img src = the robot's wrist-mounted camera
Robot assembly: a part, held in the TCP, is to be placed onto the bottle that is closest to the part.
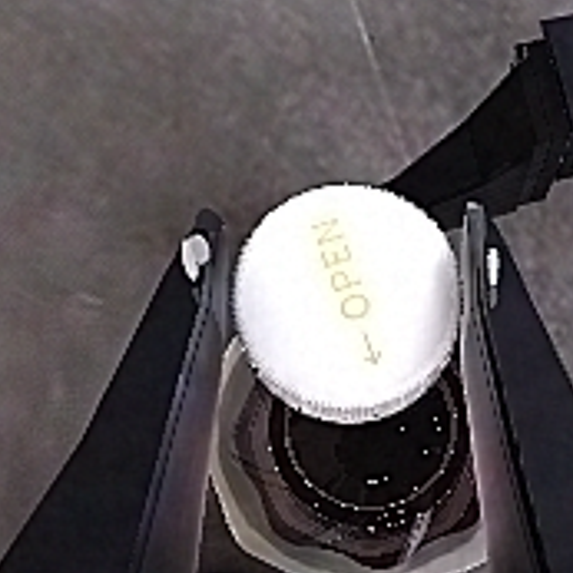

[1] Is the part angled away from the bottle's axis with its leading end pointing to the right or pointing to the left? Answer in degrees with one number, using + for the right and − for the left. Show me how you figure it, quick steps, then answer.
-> Leading end at [348, 317]
10 mm back along its center line: [347, 301]
If it were straight, that would be at [346, 307]
The difference has a component of 0.3 px to the right
At about 7.63 px/mm, that's 0.3 / 7.63 = 0.0 mm
Its tail end leans asin(0.0 / 10) = 0° that way
So: 0
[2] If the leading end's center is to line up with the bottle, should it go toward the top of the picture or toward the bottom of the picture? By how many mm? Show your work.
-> Leading end at [348, 317], bottle at [370, 423]
Gap along the axis ≈ 2.9 mm
Pushed straight on, it lands at [349, 320]
Its miss has a component of 103.4 px toward the top of the picture
Scale that way ≈ 6.99 px/mm
Offset = 103.4 / 6.99 = 14.8 mm
So: down, 14.8 mm
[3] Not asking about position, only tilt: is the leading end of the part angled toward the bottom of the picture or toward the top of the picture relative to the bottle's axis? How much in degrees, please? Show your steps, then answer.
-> Leading end at [348, 317]
10 mm back along its center line: [347, 301]
If it were straight, that would be at [346, 307]
The difference has a component of 5.6 px toward the top of the picture
At about 7.52 px/mm, that's 5.6 / 7.52 = 0.7 mm
Its tail end leans asin(0.7 / 10) = 4° that way, so its leading end points toward the bottom of the picture
So: down, 4°
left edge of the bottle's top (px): [282, 422]
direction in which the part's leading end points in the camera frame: [-0.04, 0.39, 0.92]
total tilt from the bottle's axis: 4°
